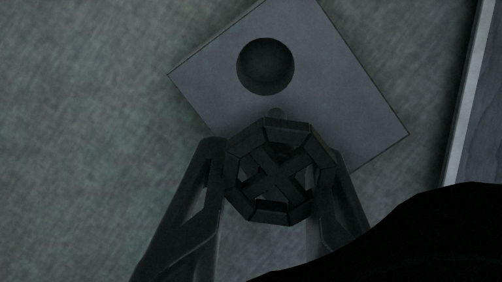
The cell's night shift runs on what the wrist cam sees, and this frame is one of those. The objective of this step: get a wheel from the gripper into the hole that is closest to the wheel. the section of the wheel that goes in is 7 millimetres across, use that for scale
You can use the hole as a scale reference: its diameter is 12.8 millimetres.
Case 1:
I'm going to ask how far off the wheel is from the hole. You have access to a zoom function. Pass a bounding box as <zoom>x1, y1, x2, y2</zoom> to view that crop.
<zoom>140, 0, 400, 260</zoom>
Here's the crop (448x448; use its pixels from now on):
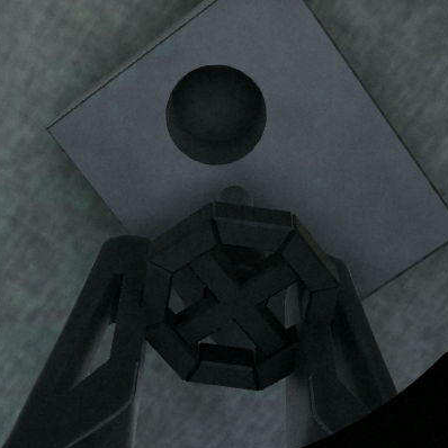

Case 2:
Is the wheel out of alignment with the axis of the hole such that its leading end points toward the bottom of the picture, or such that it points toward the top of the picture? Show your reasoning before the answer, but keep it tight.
Leading end at (234, 193)
20 mm back along its center line: (236, 271)
If it were straight, that would be at (236, 237)
The difference has a component of 35.3 px toward the bottom of the picture
At about 8.83 px/mm, that's 35.3 / 8.83 = 4.0 mm
Its tail end leans asin(4.0 / 20) = 12° that way, so its leading end points toward the top of the picture
Answer: up

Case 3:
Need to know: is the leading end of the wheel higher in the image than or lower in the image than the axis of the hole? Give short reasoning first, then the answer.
Leading end at (234, 193), hole at (216, 115)
Gap along the axis ≈ 2.7 mm
Pushed straight in, it lands at (234, 189)
Its miss has a component of 73.3 px toward the bottom of the picture
Scale that way ≈ 7.69 px/mm
Offset = 73.3 / 7.69 = 9.5 mm
Answer: lower

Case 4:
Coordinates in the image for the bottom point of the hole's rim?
(215, 165)

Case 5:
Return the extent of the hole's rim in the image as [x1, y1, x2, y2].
[165, 64, 266, 165]

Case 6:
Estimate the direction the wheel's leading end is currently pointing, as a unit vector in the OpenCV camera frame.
[0.03, -0.47, 0.88]

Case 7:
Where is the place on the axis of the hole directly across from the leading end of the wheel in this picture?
(215, 119)

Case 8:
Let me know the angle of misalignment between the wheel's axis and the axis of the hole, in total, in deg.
12

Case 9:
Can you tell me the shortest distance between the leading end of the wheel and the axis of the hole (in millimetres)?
9.8
